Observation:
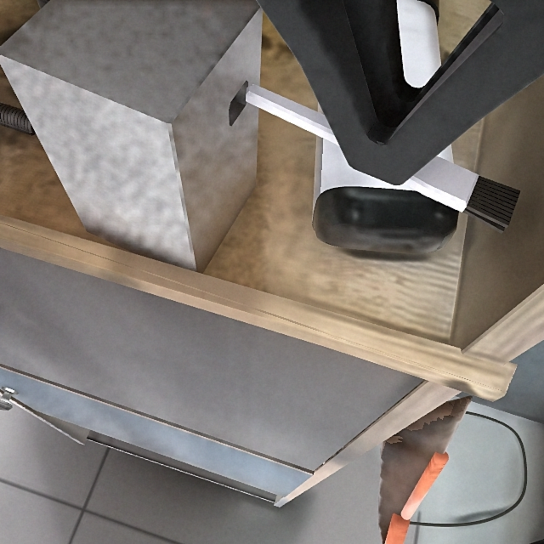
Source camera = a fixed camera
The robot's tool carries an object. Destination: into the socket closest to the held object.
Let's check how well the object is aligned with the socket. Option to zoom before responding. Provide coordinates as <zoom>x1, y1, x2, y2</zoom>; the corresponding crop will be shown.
<zoom>200, 30, 350, 180</zoom>
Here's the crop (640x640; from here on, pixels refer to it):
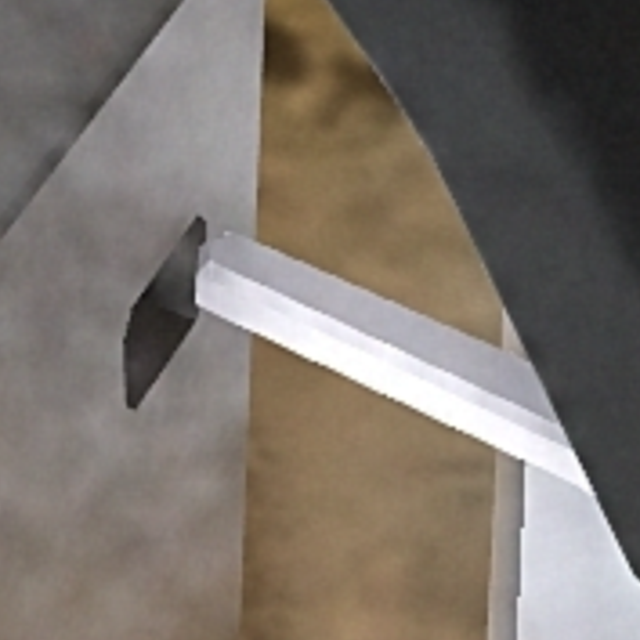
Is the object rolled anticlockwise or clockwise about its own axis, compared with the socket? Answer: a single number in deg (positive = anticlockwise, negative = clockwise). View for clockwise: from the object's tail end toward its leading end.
-3
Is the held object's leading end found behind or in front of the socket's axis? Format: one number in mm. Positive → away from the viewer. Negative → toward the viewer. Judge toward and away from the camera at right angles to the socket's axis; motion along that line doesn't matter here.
+2
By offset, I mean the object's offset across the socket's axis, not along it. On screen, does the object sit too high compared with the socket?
Yes
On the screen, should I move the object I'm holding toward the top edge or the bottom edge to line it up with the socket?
bottom
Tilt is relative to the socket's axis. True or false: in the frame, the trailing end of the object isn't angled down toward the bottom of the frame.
False
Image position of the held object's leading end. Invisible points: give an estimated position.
(198, 261)
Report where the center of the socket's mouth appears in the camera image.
(166, 313)
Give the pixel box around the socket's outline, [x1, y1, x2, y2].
[122, 201, 207, 424]
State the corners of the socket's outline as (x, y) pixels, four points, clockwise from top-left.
(207, 201), (205, 308), (125, 424), (122, 320)
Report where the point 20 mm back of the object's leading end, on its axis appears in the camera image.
(488, 392)
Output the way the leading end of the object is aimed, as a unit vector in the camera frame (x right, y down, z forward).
[-0.88, -0.45, 0.14]
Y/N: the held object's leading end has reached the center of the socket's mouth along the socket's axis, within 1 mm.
Yes
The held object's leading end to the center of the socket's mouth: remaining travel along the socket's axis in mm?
0 mm
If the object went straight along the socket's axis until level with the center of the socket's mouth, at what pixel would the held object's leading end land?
(197, 260)
